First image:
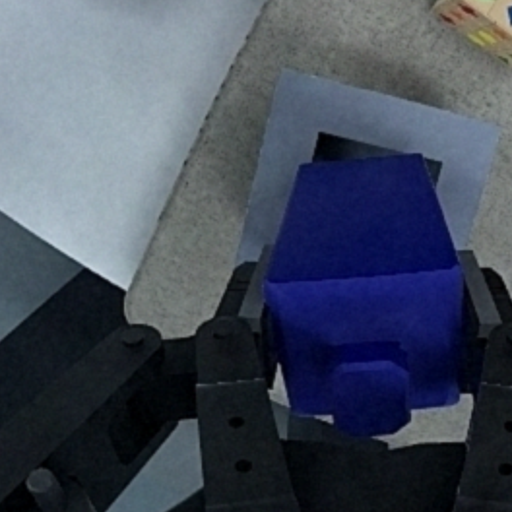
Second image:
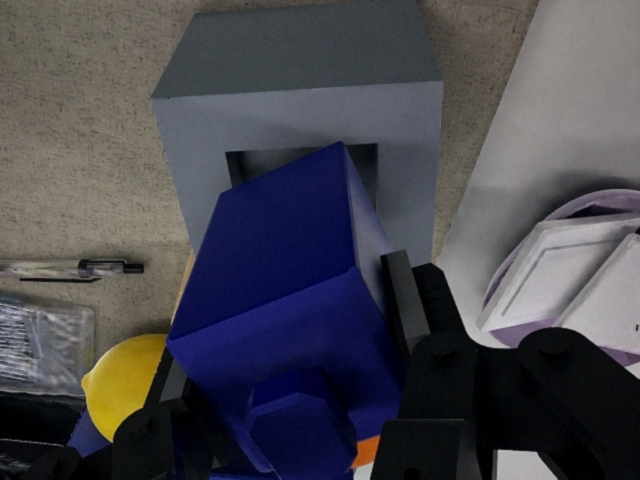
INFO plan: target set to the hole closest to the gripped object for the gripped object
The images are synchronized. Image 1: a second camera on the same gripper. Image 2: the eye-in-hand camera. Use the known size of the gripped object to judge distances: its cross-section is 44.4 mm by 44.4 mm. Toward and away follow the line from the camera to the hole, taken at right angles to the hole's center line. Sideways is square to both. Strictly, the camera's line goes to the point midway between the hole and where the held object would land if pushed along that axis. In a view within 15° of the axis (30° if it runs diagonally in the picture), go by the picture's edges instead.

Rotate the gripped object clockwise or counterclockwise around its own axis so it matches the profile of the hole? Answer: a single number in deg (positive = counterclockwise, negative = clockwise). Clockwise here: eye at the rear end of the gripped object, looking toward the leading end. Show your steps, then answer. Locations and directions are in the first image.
Across its leading end, its midline runs from [306, 218] to [426, 208]
Matched to the hole, that would run from [307, 199] to [423, 227]
So it's rolled about 21° counterclockwise
=> -21
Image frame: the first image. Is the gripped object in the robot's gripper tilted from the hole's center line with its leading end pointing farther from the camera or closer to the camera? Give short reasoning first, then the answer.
If it were straight, the gripped object would be seen about 16° from end-on
It's seen about 25° from end-on
Its rear end leans 25 - 16 = 9° farther from the camera, so its leading end points closer to the camera
=> Closer
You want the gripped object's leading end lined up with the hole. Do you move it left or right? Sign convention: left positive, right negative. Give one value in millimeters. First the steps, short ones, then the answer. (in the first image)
Leading end at [366, 214], hole at [365, 208]
Gap along the axis ≈ 8.2 mm
Pushed straight in, it lands at [364, 208]
Its miss has a component of 1.5 px left
Scale that way ≈ 2.61 px/mm
Offset = 1.5 / 2.61 = 0.6 mm
=> -0.6
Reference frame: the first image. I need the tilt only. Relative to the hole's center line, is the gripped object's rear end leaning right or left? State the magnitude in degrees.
8° left
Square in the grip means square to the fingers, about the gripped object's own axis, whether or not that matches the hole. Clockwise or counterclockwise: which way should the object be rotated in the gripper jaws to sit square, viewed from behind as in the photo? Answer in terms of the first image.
Clockwise
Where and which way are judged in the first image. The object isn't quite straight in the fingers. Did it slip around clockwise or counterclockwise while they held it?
It slipped around counterclockwise, 7 degrees.
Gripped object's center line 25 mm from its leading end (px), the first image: [366, 246]
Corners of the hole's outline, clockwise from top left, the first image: [318, 130], [443, 161], [409, 279], [288, 253]
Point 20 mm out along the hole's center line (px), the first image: [371, 222]
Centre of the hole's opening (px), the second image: [307, 208]
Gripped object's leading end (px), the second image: [308, 222]
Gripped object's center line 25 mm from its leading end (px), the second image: [307, 260]
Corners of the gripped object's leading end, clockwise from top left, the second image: [217, 193], [342, 138], [394, 251], [278, 296]
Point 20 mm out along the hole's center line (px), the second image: [305, 246]
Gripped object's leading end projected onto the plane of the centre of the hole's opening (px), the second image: [309, 208]
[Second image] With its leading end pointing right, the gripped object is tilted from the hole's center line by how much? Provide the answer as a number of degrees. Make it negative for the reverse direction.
0
